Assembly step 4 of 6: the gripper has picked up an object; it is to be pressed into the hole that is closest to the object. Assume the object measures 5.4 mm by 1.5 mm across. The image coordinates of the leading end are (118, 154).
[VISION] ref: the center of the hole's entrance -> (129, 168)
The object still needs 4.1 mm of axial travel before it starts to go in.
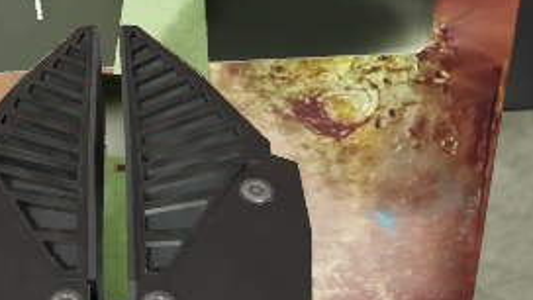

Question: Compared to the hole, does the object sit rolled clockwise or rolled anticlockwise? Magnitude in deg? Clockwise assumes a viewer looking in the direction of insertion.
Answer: Can't tell exactly from this view: probably between 24° clockwise and 10° anticlockwise. I'd look again from closer, or from another side.

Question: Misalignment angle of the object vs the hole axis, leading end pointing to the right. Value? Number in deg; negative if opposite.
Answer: -1

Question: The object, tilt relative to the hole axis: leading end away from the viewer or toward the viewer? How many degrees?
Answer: Away, 22°

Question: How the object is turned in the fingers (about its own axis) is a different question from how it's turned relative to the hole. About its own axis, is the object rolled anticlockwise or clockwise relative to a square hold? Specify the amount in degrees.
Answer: Unclear from this view: probably between 13° clockwise and 20° anticlockwise. A closer look or another angle would help.

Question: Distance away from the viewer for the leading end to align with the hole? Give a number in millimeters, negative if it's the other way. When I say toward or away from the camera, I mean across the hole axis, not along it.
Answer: -0.8

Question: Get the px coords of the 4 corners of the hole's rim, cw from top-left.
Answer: (117, 164), (142, 164), (141, 171), (116, 171)

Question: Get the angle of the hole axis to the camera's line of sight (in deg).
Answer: 50°

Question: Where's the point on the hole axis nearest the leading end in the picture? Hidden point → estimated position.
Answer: (128, 155)

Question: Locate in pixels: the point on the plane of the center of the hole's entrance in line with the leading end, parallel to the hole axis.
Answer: (119, 166)
